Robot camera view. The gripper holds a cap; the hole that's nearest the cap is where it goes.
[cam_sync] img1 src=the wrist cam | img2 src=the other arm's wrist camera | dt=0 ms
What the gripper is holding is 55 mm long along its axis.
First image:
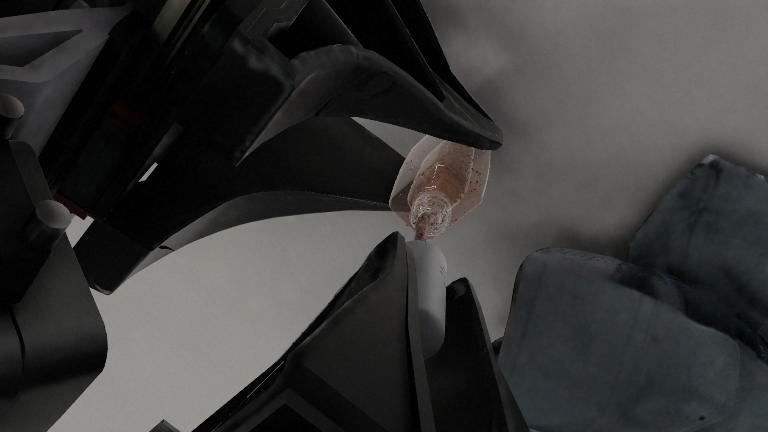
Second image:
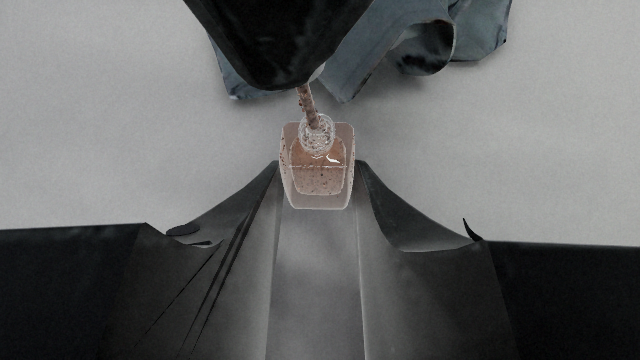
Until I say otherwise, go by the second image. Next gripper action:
Tilt the cap's tail end 9.9 deg right, pivoting on its leading end. Move the cap 1 mm right and 2 mm away from the camera. Then push it straight in.
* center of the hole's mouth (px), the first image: (428,221)
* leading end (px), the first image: (422,220)
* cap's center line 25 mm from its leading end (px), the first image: (418,265)
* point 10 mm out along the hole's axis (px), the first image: (423,241)
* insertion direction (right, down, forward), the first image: [0.21, -0.54, 0.81]
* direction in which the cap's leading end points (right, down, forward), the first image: [0.10, -0.44, 0.89]
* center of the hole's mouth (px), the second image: (316,125)
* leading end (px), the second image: (313,126)
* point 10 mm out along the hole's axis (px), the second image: (315,104)
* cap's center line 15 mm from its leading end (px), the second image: (303,92)
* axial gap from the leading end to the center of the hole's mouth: 3 mm
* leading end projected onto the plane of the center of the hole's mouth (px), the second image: (314,131)
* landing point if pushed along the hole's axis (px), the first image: (424,215)
